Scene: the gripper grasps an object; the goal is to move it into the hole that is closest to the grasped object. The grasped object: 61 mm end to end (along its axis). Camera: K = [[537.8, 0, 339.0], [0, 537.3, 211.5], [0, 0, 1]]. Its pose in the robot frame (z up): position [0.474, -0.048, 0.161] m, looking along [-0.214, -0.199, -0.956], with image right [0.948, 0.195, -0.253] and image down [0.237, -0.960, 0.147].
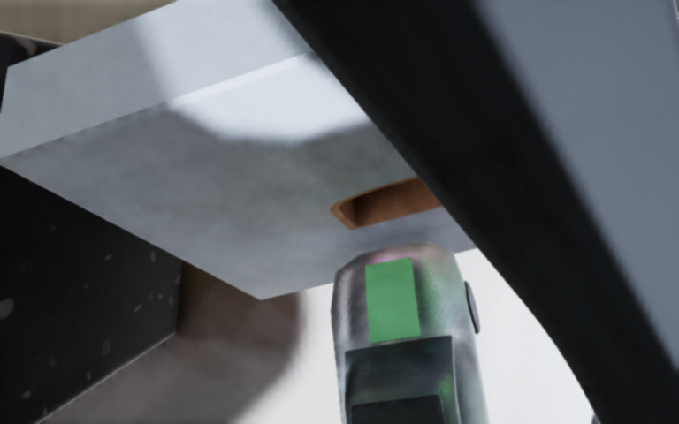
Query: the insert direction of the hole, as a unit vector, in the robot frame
[-0.44, 0.75, -0.50]
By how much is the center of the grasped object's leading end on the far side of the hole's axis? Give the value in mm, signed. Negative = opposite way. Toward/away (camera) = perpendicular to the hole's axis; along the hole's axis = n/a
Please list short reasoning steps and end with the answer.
Leading end at (392, 250), hole at (415, 196)
Gap along the axis ≈ 4.8 mm
Pushed straight in, it lands at (388, 227)
Its miss has a component of 24.6 px farther from the camera
Scale that way ≈ 2.28 px/mm
Offset = 24.6 / 2.28 = 10.8 mm
So: 10.8
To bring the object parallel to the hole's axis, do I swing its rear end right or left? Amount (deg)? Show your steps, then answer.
Leading end at (392, 250)
20 mm back along its center line: (407, 360)
If it were straight, that would be at (414, 360)
The difference has a component of 6.7 px left
At about 5.98 px/mm, that's 6.7 / 5.98 = 1.1 mm
Its rear end leans asin(1.1 / 20) = 3° that way, so its leading end points right
So: 3° right
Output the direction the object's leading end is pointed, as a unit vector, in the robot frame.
[-0.38, 0.75, -0.54]
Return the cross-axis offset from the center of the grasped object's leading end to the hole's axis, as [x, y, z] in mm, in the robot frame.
[4.4, 8.1, 8.1]
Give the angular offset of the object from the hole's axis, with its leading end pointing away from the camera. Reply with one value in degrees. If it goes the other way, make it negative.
2
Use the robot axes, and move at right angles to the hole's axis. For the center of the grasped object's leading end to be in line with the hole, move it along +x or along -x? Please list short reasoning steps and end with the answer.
Move right ≈ 5.9 mm, along [0.90, 0.41, -0.17]
Move farther from the camera ≈ -10.8 mm, along [0.08, -0.53, -0.85]
x: 5.9 × 0.9 + -10.8 × 0.08 = 4.4 mm
So: +x
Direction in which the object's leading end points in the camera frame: [-0.08, -0.89, 0.45]
